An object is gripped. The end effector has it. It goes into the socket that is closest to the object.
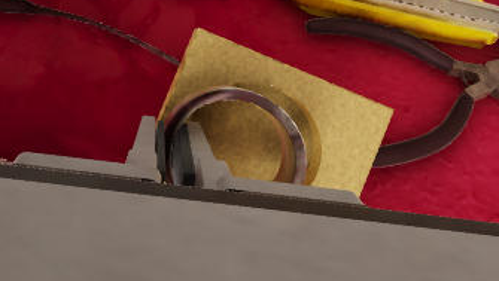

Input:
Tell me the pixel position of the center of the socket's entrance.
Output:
[254, 146]
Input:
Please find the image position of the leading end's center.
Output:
[226, 149]
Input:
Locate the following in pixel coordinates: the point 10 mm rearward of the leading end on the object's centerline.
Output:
[230, 155]
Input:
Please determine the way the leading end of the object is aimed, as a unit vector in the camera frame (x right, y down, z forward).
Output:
[-0.03, 0.03, 1.00]
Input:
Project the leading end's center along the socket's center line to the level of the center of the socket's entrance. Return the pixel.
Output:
[225, 147]
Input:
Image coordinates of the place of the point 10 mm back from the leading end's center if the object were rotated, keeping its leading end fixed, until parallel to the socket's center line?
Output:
[230, 155]
